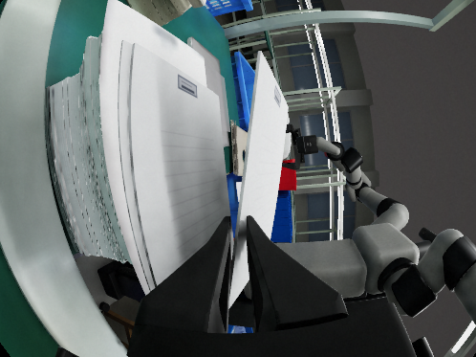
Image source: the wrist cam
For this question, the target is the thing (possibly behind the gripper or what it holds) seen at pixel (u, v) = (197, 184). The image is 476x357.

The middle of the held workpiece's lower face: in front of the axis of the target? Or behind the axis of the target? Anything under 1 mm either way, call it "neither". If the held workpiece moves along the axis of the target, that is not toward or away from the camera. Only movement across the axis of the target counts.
behind
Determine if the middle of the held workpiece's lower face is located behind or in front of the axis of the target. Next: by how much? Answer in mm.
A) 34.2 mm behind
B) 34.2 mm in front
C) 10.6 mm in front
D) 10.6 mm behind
A
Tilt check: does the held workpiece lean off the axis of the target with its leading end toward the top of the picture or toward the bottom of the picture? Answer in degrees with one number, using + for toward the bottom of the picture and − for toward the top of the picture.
-13
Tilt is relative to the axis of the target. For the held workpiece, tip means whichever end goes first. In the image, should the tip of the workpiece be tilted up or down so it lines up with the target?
down
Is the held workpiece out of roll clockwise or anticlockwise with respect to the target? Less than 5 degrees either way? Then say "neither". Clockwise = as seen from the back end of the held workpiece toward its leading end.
neither
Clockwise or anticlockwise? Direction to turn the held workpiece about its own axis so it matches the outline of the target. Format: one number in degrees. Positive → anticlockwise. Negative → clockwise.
3
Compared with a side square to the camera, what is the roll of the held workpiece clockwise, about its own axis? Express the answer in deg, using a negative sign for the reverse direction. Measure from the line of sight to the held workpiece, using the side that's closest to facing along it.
-6
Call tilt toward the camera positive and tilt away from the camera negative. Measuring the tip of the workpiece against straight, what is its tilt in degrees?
-3°
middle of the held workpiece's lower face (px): (265, 183)
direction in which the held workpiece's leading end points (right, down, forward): [-0.93, -0.14, 0.34]
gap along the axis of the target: 39.1 mm
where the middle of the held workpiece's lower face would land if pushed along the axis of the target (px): (218, 187)
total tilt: 13 degrees
